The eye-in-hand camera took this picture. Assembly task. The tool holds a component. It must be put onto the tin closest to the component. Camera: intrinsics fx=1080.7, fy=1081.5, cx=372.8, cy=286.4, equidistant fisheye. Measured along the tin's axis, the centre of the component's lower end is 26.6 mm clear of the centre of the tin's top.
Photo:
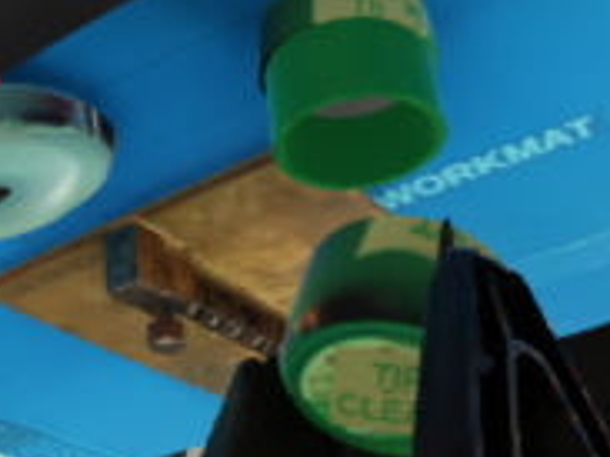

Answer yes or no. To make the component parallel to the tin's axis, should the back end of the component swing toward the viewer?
No
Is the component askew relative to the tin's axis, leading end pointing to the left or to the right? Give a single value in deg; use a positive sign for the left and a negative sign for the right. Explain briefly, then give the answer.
Leading end at (410, 298)
10 mm back along its center line: (398, 351)
If it were straight, that would be at (421, 365)
The difference has a component of 20.8 px to the left
At about 7.57 px/mm, that's 20.8 / 7.57 = 2.7 mm
Its back end leans asin(2.7 / 10) = 16° that way, so its leading end points to the right
=> -16
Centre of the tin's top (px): (360, 144)
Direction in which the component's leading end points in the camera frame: [0.18, -0.69, 0.70]
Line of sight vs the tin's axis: 57 degrees
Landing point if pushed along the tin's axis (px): (383, 137)
